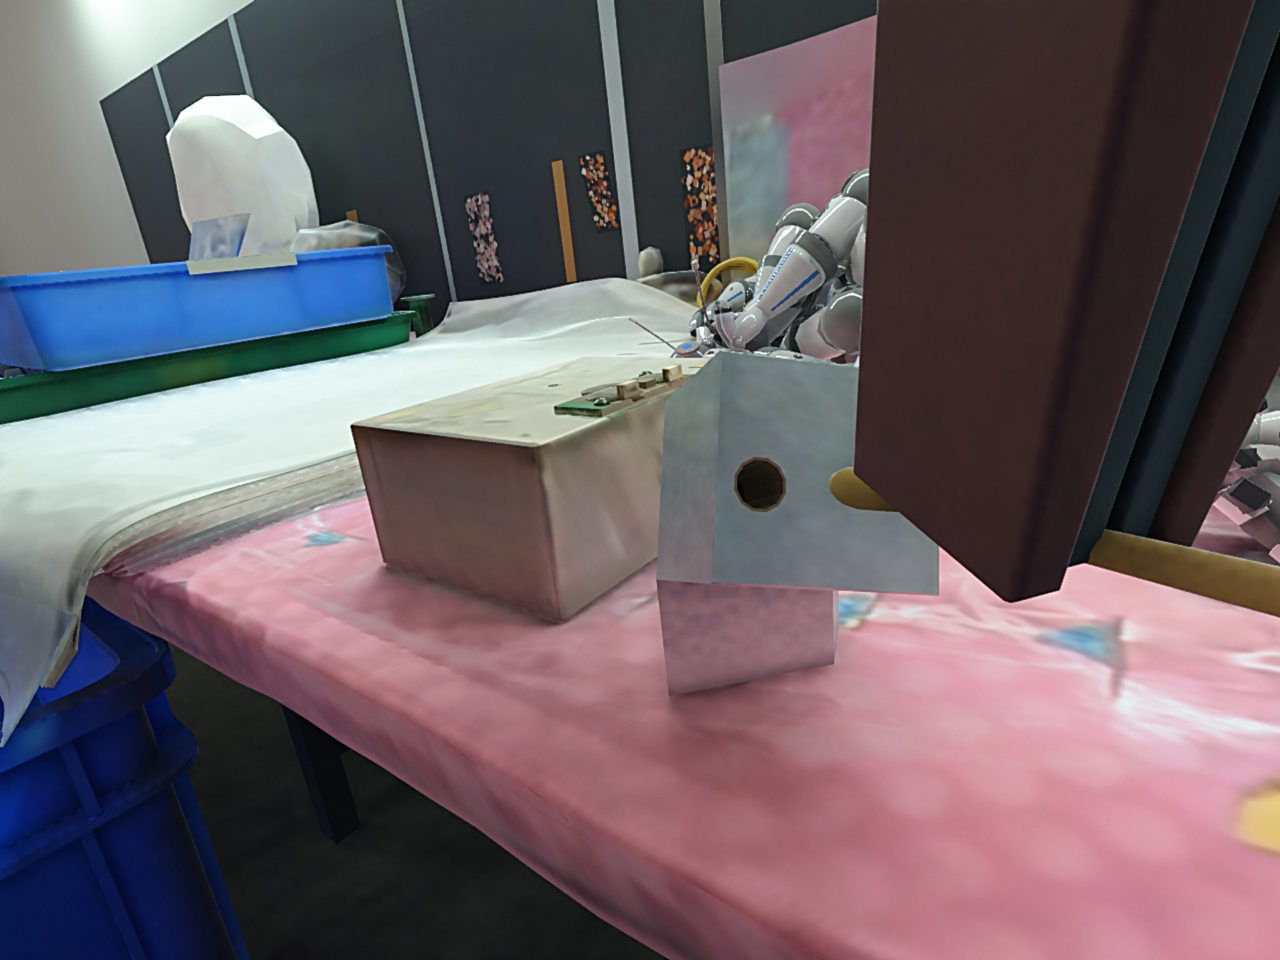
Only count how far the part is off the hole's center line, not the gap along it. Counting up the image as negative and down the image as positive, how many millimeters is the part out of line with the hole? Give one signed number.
+2.6 mm
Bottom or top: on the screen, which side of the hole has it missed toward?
bottom
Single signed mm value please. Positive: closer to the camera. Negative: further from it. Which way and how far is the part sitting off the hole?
4.3
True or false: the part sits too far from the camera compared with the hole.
False
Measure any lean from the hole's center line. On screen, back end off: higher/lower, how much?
Lower, 14°
